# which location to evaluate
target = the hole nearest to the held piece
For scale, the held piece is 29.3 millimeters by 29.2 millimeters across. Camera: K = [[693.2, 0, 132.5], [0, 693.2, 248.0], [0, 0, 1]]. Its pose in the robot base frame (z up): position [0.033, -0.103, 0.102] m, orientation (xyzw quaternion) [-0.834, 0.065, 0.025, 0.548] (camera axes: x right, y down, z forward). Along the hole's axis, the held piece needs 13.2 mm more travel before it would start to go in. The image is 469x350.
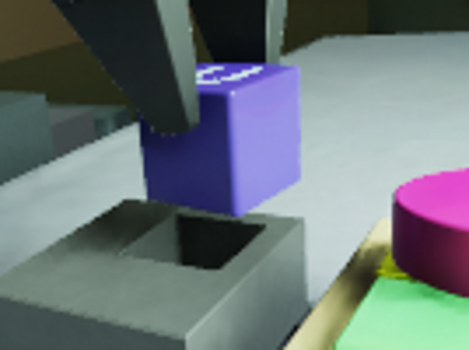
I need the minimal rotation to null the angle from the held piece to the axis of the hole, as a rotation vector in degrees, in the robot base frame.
[0, 0, 0]
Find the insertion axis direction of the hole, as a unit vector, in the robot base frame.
[0.00, 0.00, -1.00]
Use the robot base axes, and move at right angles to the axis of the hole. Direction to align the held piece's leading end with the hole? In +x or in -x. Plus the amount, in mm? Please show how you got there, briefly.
Move right ≈ -8.6 mm, along [0.99, -0.15, 0.00]
Move away from the camera ≈ 0.9 mm, along [0.15, 0.99, 0.00]
x: -8.6 × 0.99 + 0.9 × 0.15 = -8.4 mm
So: -x, 8.4 mm
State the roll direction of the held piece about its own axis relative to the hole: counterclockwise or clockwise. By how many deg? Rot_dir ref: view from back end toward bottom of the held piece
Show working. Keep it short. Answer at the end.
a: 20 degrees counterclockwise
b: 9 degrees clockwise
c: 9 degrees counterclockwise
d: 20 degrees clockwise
Across its bottom, its midline runs from (179, 183) to (272, 199)
Matched to the hole, that would run from (174, 186) to (277, 196)
So it's rolled about 9° clockwise
So: b
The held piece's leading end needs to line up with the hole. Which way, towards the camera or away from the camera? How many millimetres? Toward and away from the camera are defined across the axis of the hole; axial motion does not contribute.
Hard to tell from this view: somewhere between 4.0 mm towards and 7.0 mm away. A closer look or another angle would help.
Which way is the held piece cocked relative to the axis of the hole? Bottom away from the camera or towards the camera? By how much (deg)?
0 degrees
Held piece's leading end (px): (223, 191)
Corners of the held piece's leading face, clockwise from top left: (143, 200), (211, 167), (303, 181), (238, 220)
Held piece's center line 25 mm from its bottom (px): (217, 93)
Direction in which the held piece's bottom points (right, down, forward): [0.11, 0.91, 0.40]
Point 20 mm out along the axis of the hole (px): (187, 167)
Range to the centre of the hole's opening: 18.5 cm
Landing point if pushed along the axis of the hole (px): (226, 238)
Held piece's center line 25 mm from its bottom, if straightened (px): (217, 93)
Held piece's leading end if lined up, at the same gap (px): (189, 192)
